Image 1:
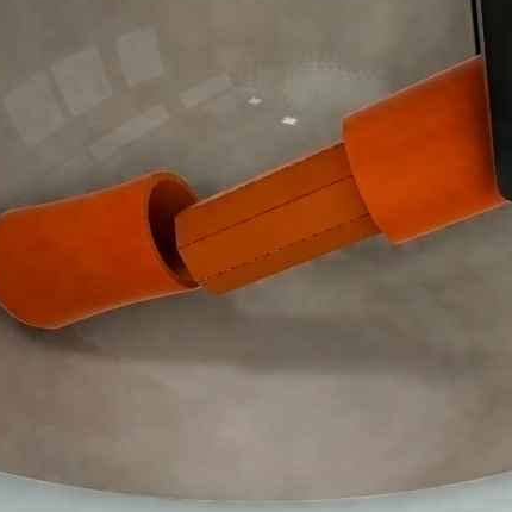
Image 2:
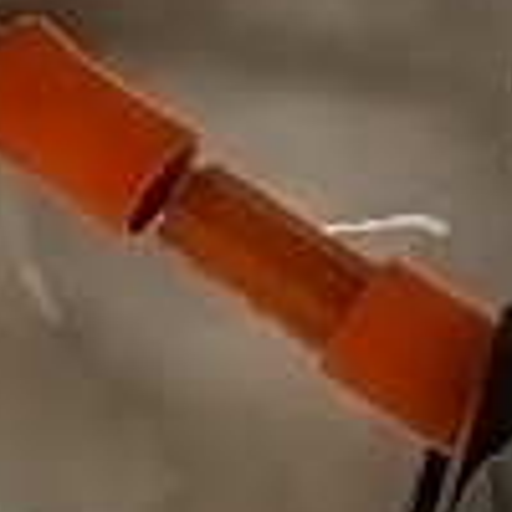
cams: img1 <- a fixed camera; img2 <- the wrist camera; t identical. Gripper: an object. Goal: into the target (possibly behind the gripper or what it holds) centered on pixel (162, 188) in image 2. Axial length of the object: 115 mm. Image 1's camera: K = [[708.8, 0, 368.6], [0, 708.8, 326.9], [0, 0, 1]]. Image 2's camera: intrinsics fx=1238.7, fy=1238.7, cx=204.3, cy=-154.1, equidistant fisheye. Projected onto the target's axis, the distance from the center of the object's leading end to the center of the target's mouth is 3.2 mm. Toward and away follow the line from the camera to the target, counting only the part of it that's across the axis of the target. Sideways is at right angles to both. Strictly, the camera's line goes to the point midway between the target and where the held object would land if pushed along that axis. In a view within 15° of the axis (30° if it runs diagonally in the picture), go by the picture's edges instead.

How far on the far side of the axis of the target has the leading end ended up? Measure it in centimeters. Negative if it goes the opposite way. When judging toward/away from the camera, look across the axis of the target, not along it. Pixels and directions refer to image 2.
0.4
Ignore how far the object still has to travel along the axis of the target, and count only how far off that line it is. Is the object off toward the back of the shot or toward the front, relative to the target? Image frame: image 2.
Toward the back
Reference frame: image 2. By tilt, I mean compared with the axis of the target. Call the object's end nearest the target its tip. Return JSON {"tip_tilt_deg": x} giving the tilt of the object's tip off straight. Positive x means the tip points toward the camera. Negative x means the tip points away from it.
{"tip_tilt_deg": -7.3}
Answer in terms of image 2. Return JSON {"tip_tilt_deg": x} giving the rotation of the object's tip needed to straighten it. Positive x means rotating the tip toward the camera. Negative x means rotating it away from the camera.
{"tip_tilt_deg": 7.3}
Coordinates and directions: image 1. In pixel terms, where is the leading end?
(203, 251)
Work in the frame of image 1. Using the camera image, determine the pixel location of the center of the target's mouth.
(181, 230)
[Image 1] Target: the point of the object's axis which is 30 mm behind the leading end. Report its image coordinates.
(394, 171)
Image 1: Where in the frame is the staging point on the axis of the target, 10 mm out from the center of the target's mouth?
(241, 213)
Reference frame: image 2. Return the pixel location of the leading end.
(187, 205)
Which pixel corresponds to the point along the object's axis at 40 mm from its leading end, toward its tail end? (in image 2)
(444, 370)
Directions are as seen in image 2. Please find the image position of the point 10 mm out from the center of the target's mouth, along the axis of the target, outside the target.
(226, 230)
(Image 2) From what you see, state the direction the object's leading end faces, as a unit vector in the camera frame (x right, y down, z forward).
[-0.79, -0.43, 0.44]
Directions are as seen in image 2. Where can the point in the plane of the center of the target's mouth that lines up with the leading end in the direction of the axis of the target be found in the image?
(167, 192)
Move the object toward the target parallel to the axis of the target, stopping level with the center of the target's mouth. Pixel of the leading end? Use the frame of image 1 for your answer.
(184, 256)
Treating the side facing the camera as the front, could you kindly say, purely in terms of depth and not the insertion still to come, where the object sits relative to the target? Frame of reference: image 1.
In front of it
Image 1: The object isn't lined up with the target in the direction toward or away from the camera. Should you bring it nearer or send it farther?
Farther
